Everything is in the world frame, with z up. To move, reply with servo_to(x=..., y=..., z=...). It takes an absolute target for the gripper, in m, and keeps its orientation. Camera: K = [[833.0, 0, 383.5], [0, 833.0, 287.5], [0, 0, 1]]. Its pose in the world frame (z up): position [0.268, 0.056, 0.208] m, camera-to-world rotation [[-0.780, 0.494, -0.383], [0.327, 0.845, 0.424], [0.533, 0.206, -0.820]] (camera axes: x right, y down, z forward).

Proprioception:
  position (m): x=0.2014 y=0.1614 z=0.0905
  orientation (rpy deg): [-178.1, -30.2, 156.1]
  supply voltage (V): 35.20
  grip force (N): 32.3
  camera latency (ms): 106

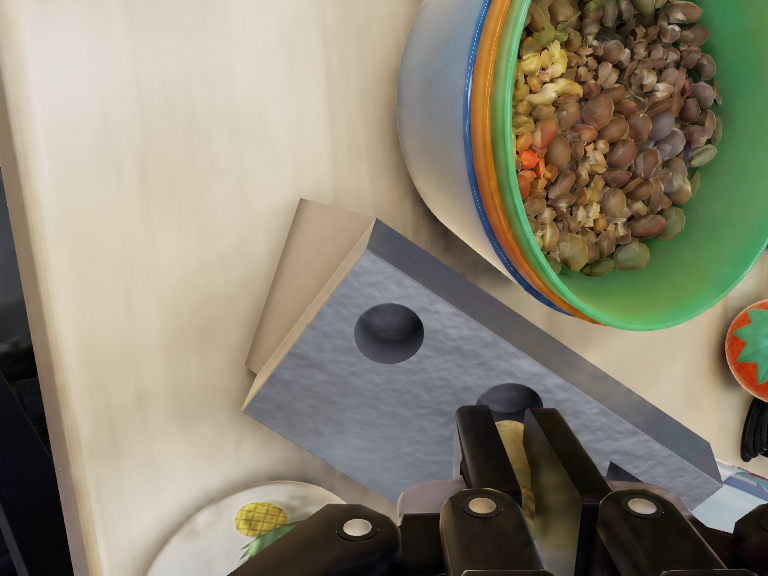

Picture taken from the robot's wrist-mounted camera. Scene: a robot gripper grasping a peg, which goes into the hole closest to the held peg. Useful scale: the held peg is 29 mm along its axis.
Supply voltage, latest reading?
35.20 V
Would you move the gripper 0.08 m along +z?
servo_to(x=0.2014, y=0.1614, z=0.1705)
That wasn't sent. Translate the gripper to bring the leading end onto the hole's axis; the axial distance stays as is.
servo_to(x=0.2023, y=0.1699, z=0.0897)
